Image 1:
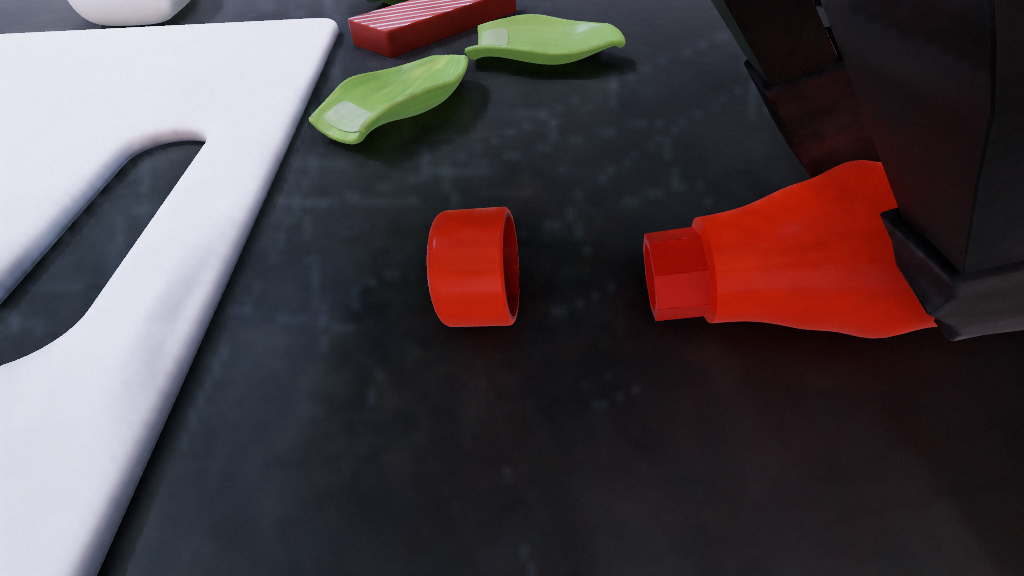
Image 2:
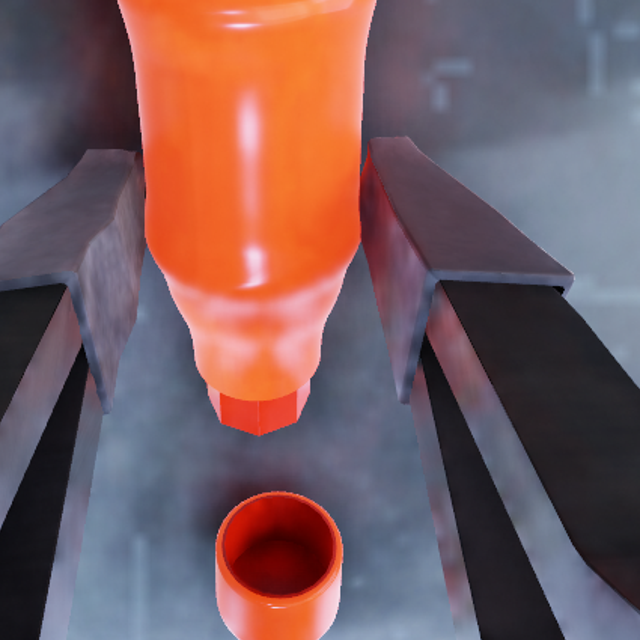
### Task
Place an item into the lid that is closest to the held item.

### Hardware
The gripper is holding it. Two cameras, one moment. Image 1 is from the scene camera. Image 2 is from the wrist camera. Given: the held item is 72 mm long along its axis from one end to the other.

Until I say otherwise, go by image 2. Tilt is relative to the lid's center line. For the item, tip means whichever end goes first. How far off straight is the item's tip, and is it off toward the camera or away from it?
6°, away from the camera

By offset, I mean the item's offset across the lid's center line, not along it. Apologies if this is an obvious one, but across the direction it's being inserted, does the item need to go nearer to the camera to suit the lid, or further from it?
nearer

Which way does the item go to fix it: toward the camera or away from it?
Toward the camera, 7 mm.

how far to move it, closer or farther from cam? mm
closer, 7 mm

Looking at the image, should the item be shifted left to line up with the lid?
No

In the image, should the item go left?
No
